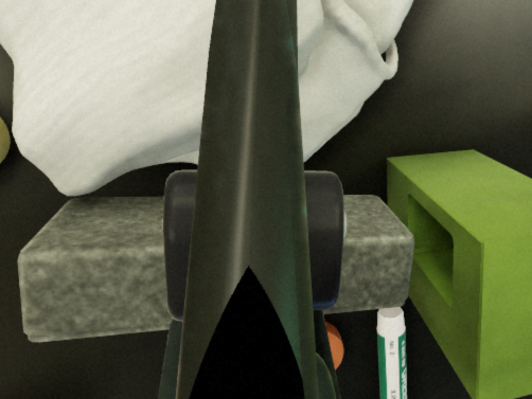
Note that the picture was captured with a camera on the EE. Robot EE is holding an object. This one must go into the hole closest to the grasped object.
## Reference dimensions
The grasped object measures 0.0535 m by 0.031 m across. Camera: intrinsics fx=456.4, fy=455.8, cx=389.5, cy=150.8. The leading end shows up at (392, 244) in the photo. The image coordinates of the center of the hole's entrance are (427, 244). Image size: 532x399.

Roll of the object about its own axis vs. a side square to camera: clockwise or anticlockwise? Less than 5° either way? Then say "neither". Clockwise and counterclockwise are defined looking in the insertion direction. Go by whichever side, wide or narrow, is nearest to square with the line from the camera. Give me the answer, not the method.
Clockwise
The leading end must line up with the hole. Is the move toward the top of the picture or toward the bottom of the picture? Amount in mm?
Down, 2 mm
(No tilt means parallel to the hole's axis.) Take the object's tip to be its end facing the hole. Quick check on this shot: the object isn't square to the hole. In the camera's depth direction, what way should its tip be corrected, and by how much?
Toward the camera, 5.2°
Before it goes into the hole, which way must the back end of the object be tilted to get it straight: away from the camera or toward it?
The back end must be tilted 5.2° away from the camera.
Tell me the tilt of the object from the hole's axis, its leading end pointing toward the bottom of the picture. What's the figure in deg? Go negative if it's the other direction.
5.2
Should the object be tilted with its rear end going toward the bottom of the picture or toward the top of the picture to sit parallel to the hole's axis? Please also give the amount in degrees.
Down, 5.2°
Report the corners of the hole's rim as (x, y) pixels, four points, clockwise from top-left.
(407, 191), (453, 236), (452, 310), (408, 251)
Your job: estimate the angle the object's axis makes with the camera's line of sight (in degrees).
70.1°
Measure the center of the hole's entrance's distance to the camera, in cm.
21.0 cm
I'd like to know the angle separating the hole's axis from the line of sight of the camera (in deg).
70.9°
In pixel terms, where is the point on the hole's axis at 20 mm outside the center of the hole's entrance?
(384, 251)
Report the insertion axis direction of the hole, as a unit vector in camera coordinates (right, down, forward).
[0.96, -0.09, 0.27]
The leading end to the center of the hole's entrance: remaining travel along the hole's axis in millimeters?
15 mm
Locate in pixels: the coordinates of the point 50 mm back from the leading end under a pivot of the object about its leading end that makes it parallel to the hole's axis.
(277, 261)
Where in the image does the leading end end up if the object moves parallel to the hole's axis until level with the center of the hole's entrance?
(425, 239)
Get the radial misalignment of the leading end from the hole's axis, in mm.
3 mm
